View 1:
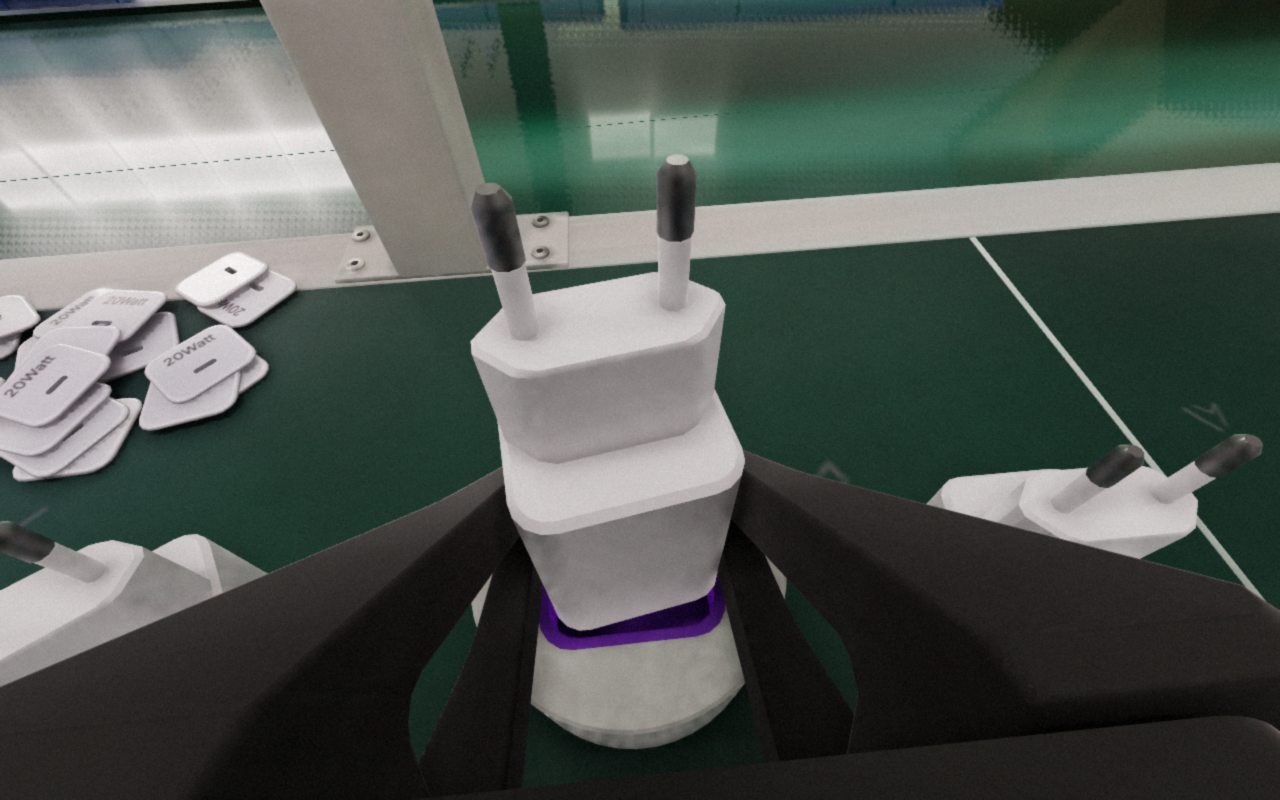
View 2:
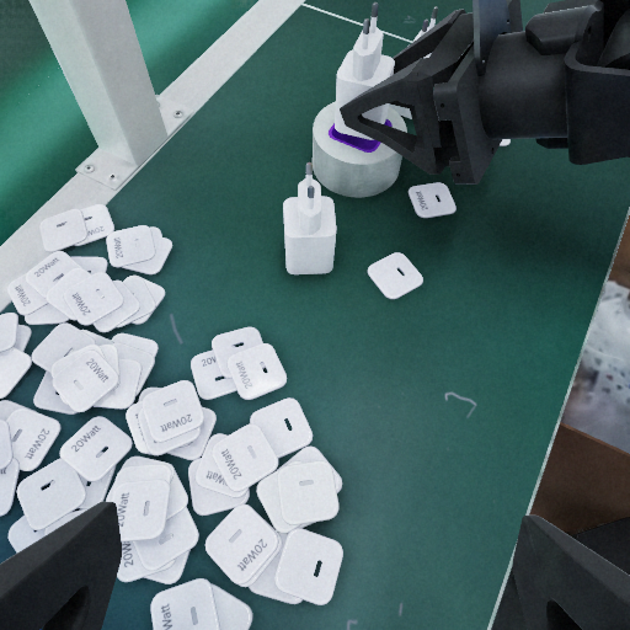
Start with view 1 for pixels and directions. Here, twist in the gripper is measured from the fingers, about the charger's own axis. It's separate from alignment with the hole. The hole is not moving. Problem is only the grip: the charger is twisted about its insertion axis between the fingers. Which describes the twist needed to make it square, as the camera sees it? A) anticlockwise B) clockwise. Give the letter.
B
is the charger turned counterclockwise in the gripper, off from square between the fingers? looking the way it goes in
yes
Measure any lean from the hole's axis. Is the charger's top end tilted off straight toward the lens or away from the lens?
Away from the lens, 2 degrees.
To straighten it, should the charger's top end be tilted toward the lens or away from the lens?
Toward the lens, 2 degrees.
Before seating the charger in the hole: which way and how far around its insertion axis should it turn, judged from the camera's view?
clockwise 9°
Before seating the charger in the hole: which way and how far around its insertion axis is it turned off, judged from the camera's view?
counterclockwise 9°
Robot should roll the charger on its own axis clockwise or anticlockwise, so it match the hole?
clockwise
